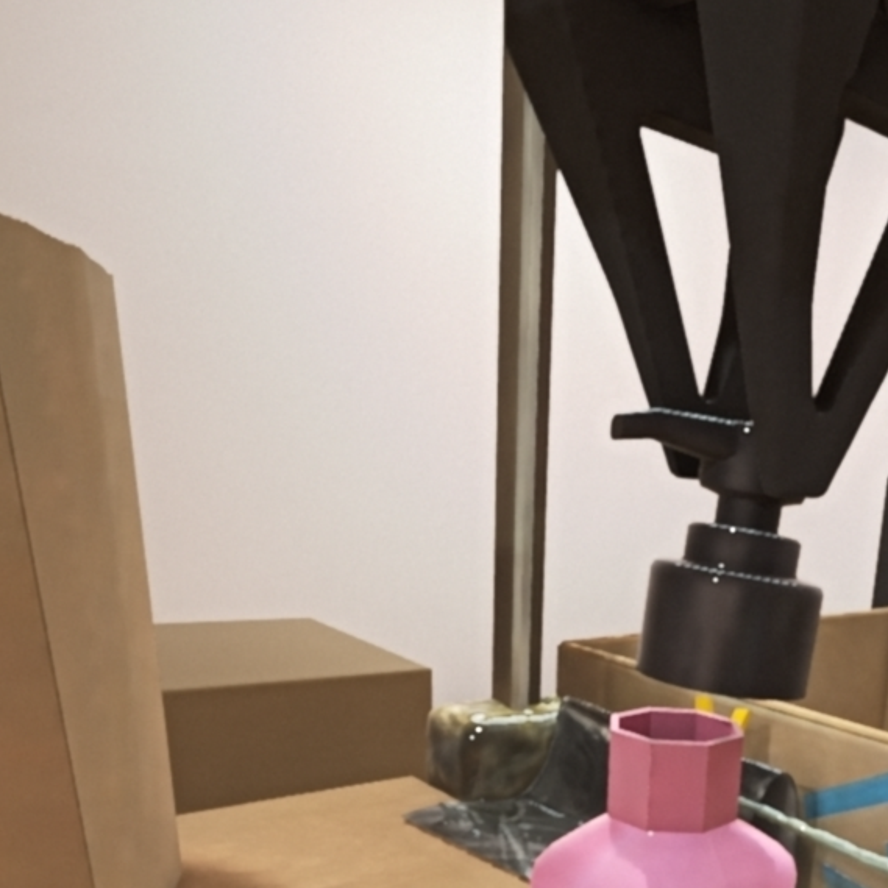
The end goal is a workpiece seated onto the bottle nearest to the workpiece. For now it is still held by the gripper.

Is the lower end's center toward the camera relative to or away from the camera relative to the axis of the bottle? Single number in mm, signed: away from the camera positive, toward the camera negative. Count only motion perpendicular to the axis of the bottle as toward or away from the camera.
-6
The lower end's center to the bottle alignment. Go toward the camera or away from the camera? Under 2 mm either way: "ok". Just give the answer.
away
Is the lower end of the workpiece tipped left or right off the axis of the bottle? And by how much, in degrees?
left, 5°
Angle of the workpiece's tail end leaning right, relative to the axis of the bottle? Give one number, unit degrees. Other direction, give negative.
5
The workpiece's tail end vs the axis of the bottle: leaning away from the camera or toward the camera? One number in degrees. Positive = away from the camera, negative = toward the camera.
3
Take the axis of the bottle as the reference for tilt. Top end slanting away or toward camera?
away
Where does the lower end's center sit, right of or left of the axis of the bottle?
right
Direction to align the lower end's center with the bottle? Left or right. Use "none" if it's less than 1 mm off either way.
left
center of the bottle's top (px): [676, 725]
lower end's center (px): [721, 680]
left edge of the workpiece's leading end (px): [635, 666]
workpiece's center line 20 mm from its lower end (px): [737, 582]
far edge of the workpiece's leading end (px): [720, 667]
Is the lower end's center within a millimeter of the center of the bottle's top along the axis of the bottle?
no
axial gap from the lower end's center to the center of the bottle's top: 12 mm
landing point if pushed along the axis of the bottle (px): [717, 735]
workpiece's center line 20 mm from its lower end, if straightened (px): [729, 582]
